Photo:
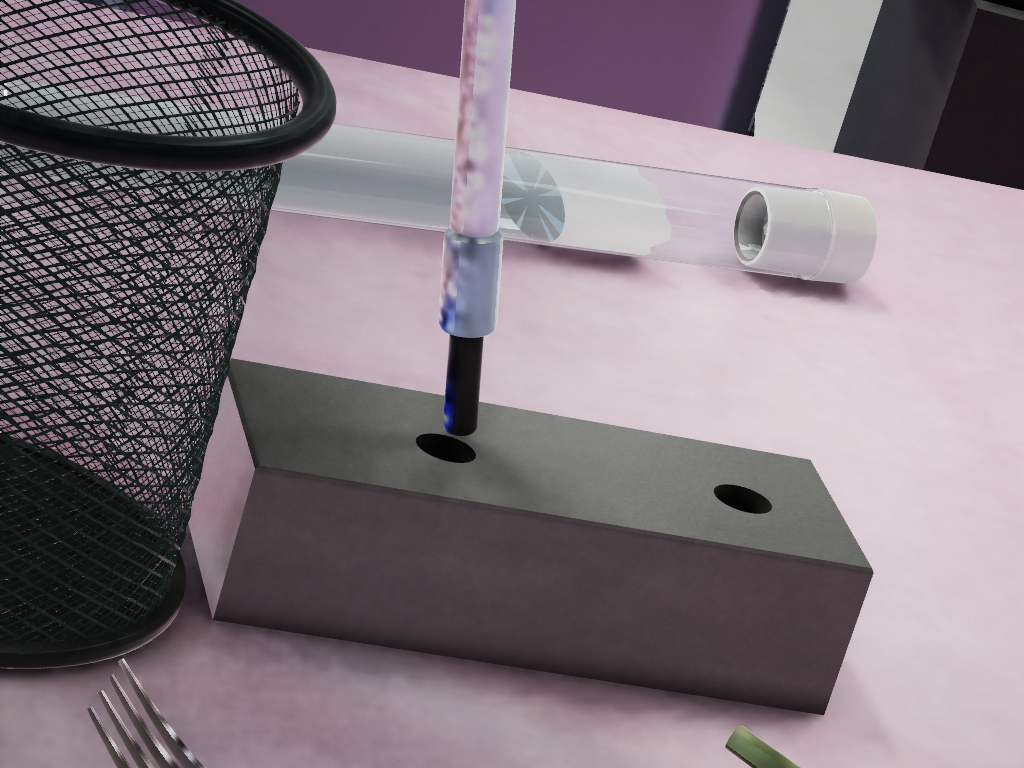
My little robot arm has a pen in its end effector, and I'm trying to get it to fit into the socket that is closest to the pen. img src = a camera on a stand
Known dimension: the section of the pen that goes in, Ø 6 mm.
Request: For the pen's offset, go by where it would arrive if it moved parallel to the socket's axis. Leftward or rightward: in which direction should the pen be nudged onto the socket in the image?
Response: Leftward
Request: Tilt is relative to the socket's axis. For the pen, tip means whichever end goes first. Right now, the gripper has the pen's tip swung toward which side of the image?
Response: Right
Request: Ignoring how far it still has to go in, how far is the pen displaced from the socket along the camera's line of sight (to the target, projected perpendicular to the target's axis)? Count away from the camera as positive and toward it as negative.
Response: +4.4 mm
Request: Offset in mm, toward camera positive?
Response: -4.4 mm
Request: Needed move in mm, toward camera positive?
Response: 4.4 mm
